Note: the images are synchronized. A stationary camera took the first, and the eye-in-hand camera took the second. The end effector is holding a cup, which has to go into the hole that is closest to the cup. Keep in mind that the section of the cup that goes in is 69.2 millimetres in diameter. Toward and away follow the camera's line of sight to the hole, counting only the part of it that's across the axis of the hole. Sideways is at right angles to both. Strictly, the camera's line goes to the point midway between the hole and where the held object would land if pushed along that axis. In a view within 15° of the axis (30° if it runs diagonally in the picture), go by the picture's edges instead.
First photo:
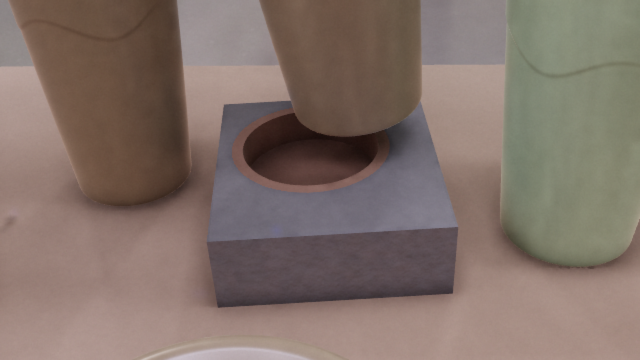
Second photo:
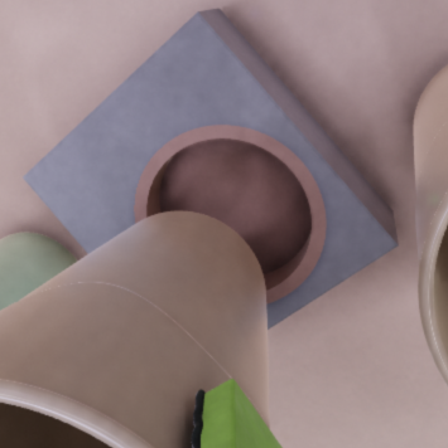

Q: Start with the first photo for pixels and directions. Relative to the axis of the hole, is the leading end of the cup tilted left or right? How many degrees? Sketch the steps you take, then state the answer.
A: Leading end at [357, 100]
50 mm back along its center line: [343, 12]
If it were straight, that would be at [356, 9]
The difference has a component of 13.0 px left
At about 2.09 px/mm, that's 13.0 / 2.09 = 6.2 mm
Its back end leans asin(6.2 / 50) = 7° that way, so its leading end points right
=> Right, 7 degrees
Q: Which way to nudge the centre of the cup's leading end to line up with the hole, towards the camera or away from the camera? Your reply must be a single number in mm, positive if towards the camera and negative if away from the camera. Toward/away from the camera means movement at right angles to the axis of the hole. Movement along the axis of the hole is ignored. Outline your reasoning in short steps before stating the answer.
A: The first photo: leading end at [357, 100], hole at [310, 145]
The second photo: leading end at [184, 288], hole at [226, 219]
Let g be the gap along the axis, d the offset away from the first photo's camera, and s the offset to the right in the first photo
s ≈ 25.5 mm
In the first photo it looks 21.6 mm out along the axis: 0.84 g + 0.54 d - 0.02 s = 21.6
In the second photo it looks -1.1 mm across the axis (right is positive): 0.92 d - 0.4 s = -1.1
Solving: g = 20.0 mm, d = 9.9 mm
=> 9.9
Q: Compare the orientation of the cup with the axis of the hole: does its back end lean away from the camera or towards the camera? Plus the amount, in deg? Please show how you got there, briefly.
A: Leading end at [357, 100]
50 mm back along its center line: [343, 12]
If it were straight, that would be at [356, 9]
The difference has a component of 1.7 px towards the camera
At about 0.84 px/mm, that's 1.7 / 0.84 = 2.0 mm
Its back end leans asin(2.0 / 50) = 2° that way, so its leading end points away from the camera
=> Towards, 2 degrees
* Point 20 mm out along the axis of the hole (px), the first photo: [308, 112]
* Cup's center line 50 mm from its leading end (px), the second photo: [155, 342]
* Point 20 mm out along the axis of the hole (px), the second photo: [216, 237]
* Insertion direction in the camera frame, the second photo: [0.28, -0.24, 0.93]
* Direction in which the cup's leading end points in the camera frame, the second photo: [0.21, -0.14, 0.97]
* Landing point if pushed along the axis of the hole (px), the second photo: [196, 268]
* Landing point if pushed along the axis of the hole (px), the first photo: [358, 133]
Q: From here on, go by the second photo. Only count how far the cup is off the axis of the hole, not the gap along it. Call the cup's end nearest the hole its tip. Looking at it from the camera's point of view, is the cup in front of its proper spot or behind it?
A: behind
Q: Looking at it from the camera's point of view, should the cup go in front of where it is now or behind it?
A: front
